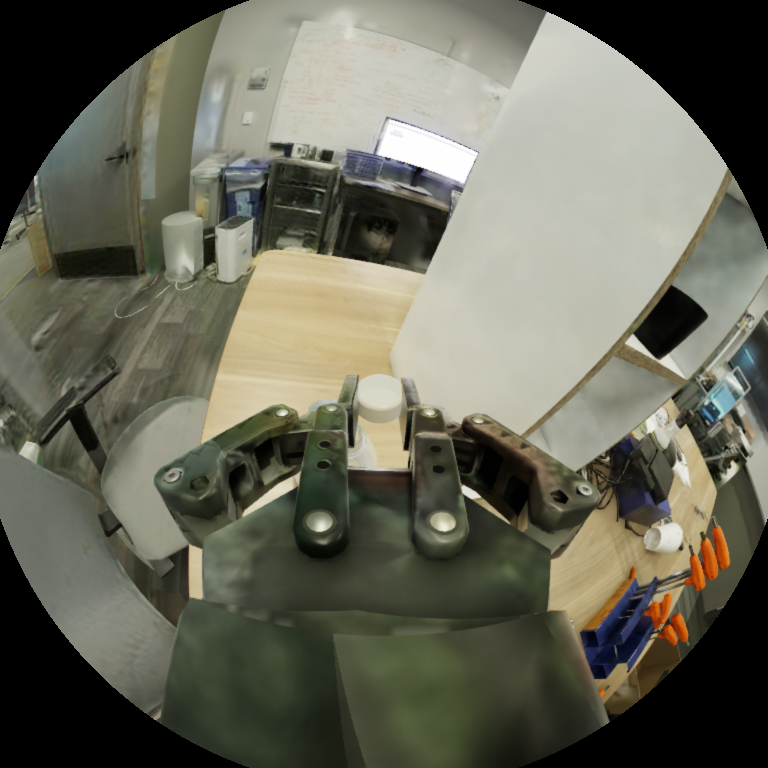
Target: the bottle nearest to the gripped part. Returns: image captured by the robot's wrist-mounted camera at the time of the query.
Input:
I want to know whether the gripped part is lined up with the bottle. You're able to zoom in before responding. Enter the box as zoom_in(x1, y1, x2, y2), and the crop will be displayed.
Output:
zoom_in(290, 360, 420, 490)
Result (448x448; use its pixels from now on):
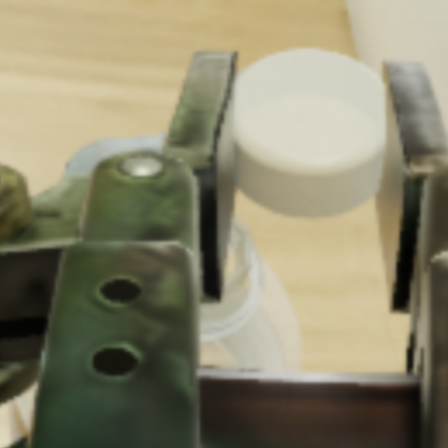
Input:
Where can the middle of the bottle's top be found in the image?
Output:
(202, 240)
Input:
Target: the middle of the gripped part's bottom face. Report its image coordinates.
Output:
(307, 153)
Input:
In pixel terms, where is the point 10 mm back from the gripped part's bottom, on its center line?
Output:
(310, 108)
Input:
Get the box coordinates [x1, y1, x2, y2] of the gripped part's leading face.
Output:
[225, 95, 389, 218]
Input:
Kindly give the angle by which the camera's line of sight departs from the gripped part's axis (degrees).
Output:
41
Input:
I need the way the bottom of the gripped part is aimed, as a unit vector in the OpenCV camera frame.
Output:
[-0.05, 0.71, 0.70]
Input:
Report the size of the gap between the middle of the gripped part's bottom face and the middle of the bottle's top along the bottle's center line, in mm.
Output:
36
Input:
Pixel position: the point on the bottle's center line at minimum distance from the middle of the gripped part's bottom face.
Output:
(249, 124)
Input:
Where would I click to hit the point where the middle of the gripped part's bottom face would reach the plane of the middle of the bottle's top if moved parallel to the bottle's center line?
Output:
(251, 265)
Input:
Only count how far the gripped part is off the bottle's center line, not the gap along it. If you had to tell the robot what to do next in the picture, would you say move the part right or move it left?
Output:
I'd say move it left.
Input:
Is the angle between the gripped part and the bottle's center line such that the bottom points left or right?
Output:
right
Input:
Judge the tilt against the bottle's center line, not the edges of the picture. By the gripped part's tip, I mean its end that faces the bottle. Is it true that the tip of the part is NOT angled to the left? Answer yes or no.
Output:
yes
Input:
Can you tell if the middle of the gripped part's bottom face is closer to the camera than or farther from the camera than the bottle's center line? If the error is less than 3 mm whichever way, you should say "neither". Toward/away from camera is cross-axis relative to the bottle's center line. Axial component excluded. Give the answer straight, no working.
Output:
neither
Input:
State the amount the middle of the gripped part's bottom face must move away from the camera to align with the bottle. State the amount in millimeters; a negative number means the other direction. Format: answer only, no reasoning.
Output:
0
